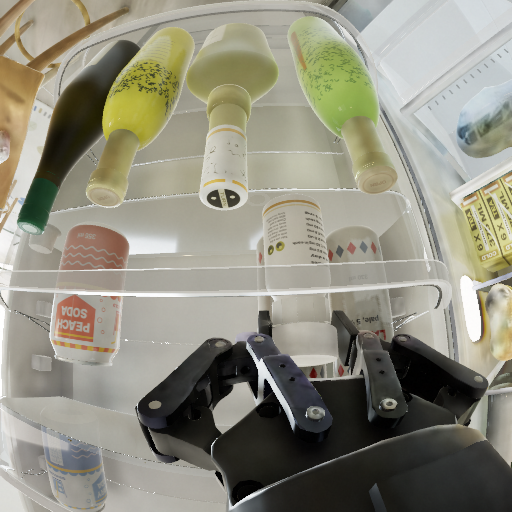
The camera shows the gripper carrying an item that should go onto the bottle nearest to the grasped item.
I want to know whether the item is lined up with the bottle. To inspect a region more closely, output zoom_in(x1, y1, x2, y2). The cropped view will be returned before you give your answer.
zoom_in(260, 300, 360, 400)
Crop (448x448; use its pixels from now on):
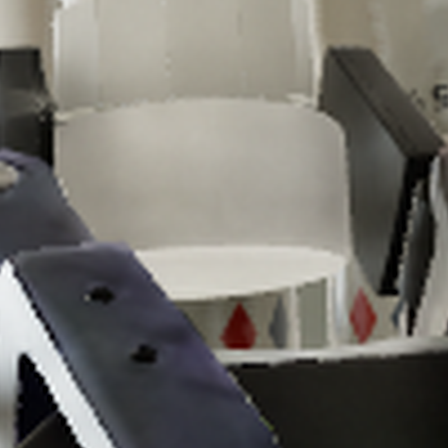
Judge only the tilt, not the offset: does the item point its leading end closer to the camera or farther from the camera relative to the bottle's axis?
Farther
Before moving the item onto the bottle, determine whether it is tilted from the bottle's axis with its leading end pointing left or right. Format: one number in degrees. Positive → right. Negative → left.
0
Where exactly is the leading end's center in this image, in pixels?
[187, 148]
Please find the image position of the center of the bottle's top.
[185, 112]
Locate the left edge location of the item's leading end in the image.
[32, 154]
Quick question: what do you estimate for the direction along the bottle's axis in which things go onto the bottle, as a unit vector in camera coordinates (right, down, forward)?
[-0.02, -0.94, 0.35]
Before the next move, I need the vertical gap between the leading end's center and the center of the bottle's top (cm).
0.55 cm
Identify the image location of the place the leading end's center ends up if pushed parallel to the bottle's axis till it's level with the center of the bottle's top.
[185, 109]
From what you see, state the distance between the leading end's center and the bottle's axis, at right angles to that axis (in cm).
0.44 cm
